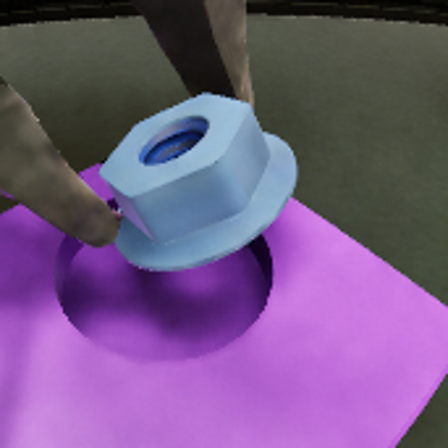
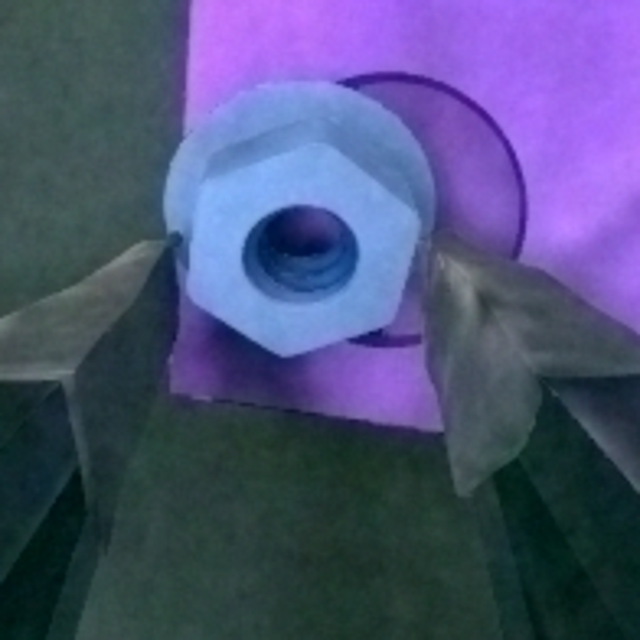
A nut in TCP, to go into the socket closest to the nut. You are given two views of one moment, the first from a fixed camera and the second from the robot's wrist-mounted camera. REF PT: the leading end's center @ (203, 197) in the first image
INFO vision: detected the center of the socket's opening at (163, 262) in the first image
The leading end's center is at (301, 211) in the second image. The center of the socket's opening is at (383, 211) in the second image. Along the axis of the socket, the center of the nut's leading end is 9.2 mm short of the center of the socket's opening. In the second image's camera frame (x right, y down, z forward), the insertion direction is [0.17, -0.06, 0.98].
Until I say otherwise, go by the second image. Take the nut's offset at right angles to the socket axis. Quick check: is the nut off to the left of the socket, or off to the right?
It's off to the left.
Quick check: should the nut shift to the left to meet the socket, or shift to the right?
It should shift to the right.
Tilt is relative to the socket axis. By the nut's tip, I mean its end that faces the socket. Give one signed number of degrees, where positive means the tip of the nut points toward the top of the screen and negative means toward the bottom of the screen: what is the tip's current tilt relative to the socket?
24
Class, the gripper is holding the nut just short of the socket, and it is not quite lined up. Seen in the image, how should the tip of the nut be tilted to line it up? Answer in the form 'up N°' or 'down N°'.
down 24°
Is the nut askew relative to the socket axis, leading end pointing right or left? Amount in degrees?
left, 12°
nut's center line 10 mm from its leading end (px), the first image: (178, 151)
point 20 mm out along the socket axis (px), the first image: (160, 175)
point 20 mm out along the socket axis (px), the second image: (367, 216)
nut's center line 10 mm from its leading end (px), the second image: (301, 248)
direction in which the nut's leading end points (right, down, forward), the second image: [-0.04, -0.45, 0.89]
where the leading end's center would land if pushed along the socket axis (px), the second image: (315, 210)
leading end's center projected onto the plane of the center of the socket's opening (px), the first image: (201, 233)
